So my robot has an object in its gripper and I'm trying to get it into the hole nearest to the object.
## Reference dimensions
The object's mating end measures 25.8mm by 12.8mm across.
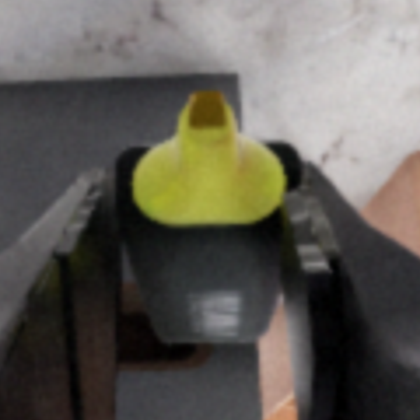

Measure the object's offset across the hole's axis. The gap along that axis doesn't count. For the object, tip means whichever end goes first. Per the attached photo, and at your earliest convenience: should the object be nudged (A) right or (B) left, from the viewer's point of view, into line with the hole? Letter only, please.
B
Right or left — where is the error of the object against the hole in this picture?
Right
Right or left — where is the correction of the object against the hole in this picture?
Left
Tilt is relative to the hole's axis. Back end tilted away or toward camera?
toward
